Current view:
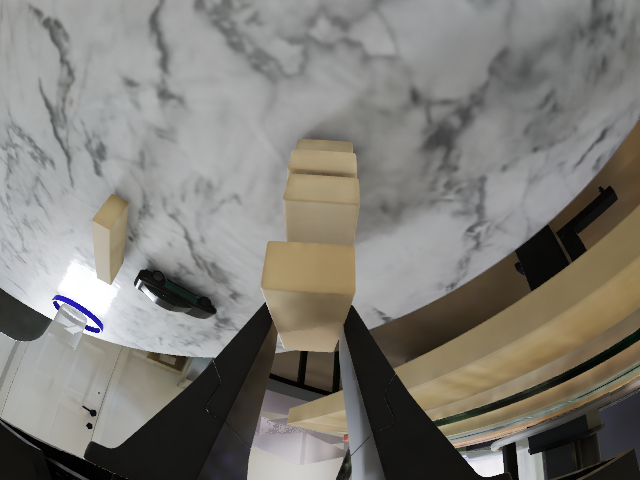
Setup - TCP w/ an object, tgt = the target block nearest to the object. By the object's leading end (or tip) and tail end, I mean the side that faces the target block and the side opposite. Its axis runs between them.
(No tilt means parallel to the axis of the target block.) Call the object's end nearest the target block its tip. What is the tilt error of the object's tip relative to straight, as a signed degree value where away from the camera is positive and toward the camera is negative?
-11°
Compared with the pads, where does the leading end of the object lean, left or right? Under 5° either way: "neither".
neither
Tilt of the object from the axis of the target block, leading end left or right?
Left
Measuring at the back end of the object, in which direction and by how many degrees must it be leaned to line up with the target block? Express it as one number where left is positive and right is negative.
+2°
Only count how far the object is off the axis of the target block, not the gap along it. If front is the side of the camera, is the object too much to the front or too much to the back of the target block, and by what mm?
Too much to the front, 3 mm.
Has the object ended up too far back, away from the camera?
No
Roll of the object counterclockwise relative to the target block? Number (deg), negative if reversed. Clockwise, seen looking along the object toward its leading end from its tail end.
0
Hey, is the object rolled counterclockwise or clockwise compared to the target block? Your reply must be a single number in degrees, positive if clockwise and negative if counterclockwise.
0
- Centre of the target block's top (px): [317, 272]
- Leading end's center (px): [310, 294]
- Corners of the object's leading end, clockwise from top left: [266, 238], [355, 243], [334, 324], [286, 321]
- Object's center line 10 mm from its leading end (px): [308, 320]
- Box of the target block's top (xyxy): [281, 198, 361, 318]
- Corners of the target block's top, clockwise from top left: [281, 198], [361, 203], [341, 318], [290, 314]
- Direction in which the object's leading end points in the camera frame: [0.05, -0.84, 0.54]
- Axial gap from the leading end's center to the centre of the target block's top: 13 mm
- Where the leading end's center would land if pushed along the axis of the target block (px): [313, 267]
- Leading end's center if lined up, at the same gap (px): [315, 299]
